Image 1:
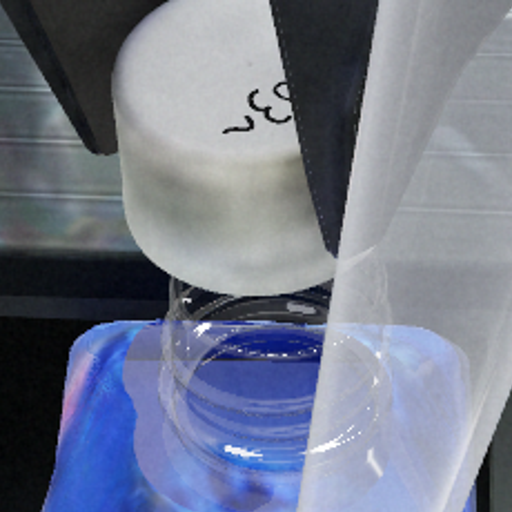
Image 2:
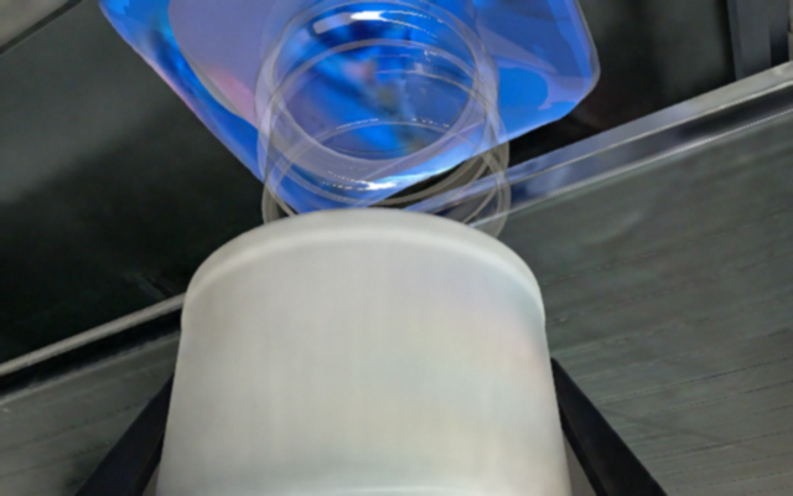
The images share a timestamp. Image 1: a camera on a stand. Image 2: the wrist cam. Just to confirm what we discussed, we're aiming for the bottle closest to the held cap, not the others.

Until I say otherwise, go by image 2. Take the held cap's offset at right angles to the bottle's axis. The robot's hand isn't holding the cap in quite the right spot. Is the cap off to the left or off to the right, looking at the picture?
It's off to the left.

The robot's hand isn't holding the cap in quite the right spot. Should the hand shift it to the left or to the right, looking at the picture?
It should shift it to the right.

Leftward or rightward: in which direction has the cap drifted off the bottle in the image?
Leftward

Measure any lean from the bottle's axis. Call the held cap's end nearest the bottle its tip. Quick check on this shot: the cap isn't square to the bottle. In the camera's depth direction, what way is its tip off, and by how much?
Toward the camera, 4°

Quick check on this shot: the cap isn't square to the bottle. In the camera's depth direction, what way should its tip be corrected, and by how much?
Away from the camera, 4°

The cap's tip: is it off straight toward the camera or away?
Toward, by 4°.
